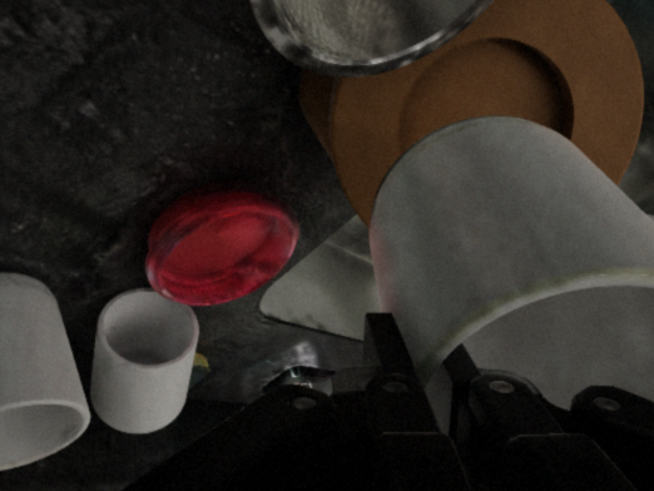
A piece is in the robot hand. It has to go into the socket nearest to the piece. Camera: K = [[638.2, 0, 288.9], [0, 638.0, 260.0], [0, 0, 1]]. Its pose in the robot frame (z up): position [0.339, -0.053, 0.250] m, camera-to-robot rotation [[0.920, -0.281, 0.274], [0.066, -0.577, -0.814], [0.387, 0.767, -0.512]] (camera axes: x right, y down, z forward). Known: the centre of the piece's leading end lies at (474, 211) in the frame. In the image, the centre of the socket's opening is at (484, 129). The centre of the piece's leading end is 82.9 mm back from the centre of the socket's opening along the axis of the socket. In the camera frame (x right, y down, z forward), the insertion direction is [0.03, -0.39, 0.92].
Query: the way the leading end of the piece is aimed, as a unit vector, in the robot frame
[0.37, -0.33, -0.87]

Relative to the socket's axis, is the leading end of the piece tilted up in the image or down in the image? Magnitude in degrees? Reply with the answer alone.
up, 13°

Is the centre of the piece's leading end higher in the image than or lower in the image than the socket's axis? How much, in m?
lower, 0.0122 m

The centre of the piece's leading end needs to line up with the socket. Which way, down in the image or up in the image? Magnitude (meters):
up, 0.0122 m

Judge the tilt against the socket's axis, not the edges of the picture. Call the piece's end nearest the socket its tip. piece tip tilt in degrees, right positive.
-2

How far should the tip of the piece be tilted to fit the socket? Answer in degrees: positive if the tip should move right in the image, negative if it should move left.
+2°

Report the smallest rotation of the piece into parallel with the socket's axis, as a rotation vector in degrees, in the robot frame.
[-12, -3, -4]
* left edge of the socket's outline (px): (397, 128)
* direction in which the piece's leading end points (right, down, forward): [-0.01, -0.58, 0.81]
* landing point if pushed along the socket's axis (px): (432, 154)
